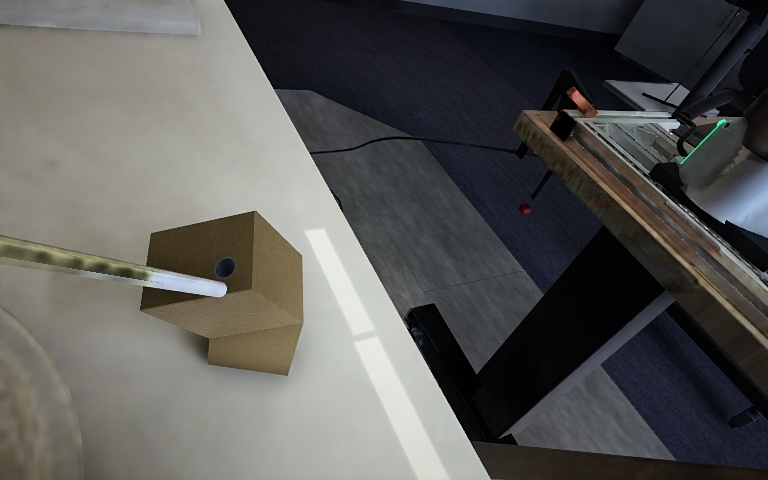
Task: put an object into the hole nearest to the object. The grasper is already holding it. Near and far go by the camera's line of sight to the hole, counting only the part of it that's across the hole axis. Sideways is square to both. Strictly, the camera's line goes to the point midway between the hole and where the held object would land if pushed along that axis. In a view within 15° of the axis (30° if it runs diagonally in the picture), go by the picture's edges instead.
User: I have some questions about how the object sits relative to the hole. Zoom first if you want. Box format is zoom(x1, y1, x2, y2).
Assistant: zoom(140, 230, 260, 350)
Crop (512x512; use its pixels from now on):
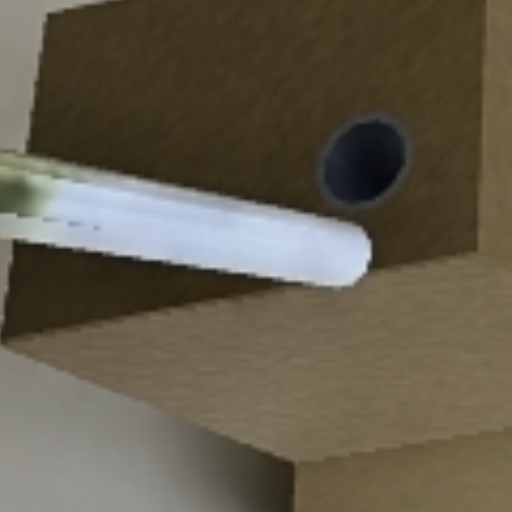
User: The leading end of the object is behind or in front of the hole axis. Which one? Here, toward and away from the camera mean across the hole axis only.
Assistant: in front
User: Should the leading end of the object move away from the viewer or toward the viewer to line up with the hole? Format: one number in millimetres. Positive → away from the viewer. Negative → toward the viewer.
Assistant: +5.5
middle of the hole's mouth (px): (364, 161)
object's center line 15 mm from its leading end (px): (193, 227)
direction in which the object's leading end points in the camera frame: [0.27, 0.21, 0.94]
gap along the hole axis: 3.0 mm
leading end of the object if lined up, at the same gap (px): (341, 146)
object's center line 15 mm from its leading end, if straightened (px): (208, 176)
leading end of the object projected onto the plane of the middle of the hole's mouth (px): (366, 268)
